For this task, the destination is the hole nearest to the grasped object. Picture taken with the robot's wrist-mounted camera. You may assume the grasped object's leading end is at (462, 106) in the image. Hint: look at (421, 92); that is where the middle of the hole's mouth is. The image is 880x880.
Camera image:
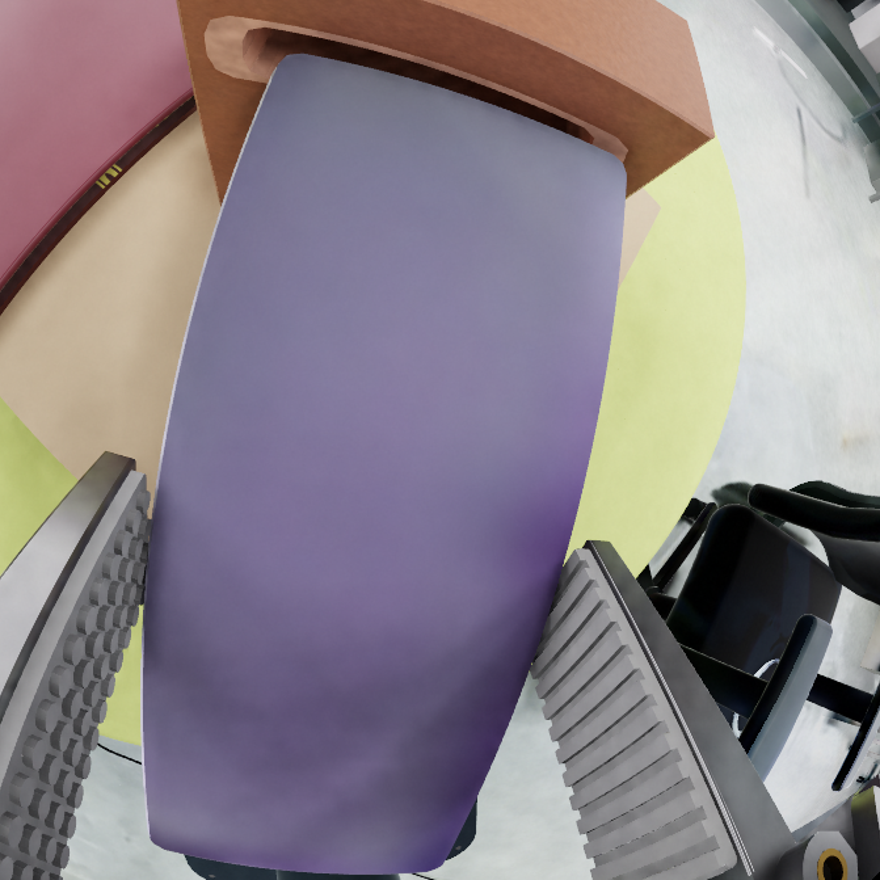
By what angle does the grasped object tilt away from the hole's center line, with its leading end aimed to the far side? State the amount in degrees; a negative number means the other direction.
-6
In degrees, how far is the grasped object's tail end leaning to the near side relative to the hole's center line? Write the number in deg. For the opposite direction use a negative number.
-6
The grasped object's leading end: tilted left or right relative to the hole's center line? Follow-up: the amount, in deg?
0°
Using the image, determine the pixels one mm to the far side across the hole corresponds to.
3.8
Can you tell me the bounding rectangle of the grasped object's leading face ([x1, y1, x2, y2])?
[287, 48, 616, 172]
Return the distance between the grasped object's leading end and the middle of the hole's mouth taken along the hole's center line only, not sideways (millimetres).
1.3
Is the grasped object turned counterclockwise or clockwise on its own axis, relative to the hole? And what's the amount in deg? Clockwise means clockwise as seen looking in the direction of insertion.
1° counterclockwise
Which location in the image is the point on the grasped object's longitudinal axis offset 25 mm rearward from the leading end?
(434, 235)
